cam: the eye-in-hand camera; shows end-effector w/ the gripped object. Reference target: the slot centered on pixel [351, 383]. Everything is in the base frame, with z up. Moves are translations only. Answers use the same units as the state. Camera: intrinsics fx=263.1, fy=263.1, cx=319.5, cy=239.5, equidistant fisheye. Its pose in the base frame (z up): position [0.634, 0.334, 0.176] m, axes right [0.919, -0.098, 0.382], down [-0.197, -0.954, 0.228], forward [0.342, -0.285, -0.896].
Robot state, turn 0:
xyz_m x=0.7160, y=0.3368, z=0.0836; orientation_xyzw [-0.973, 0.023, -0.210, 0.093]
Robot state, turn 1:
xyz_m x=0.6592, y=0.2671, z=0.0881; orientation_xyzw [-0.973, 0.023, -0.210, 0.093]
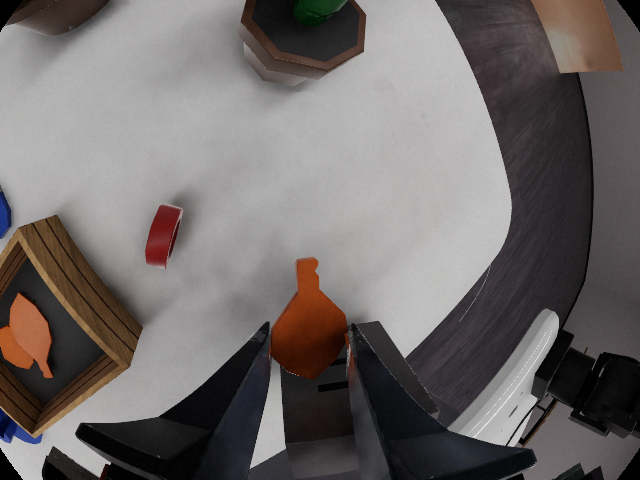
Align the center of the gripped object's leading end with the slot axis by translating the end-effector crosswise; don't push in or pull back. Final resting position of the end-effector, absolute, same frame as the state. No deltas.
x=0.6761, y=0.2659, z=0.0932
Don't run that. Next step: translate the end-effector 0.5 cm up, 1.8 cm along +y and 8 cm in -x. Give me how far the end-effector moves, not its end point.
x=-0.0800, y=0.0180, z=0.0050
